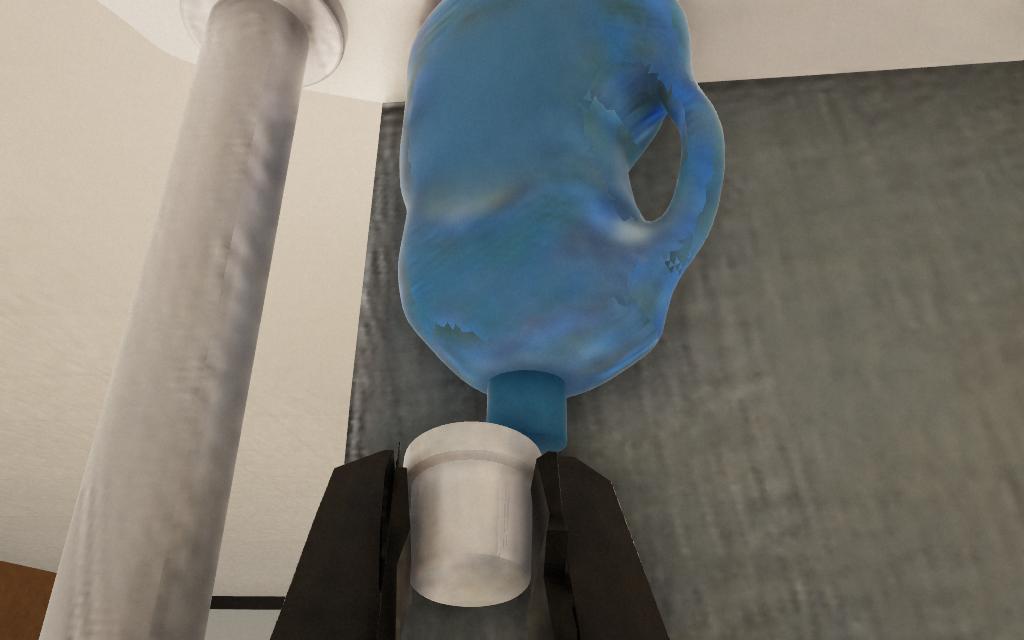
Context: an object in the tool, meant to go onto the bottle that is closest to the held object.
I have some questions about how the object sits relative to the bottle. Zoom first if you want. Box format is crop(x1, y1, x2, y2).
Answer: crop(360, 310, 690, 640)
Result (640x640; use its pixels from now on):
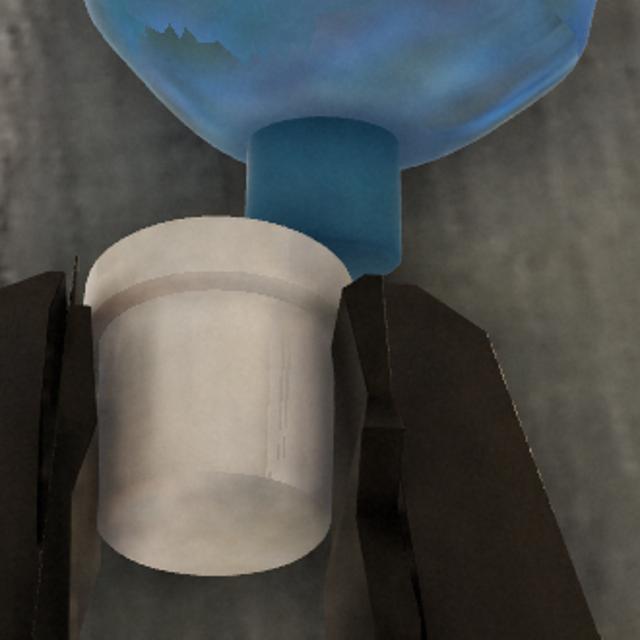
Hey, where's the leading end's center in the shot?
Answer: [220, 291]
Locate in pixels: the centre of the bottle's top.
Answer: [322, 262]
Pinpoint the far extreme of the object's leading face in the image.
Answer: [222, 360]
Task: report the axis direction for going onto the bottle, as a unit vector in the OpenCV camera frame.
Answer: [0.02, -0.89, 0.45]
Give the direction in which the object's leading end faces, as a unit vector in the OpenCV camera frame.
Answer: [-0.01, -0.72, 0.69]
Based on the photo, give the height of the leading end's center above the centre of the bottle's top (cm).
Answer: 0.4 cm
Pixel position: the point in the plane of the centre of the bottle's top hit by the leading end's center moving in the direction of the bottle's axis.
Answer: [222, 254]
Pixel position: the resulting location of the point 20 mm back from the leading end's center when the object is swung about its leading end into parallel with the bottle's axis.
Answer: [211, 511]
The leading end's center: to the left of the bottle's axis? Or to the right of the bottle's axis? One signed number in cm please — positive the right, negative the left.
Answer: -1.0
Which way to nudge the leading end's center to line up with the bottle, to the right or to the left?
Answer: right
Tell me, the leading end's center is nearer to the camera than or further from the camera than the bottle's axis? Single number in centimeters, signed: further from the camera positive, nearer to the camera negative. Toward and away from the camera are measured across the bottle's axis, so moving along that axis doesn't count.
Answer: -0.2
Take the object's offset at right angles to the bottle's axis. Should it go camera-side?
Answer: No.
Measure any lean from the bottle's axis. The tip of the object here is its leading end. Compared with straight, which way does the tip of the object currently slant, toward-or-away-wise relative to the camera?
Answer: Away from the camera
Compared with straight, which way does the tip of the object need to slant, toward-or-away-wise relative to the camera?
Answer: Toward the camera
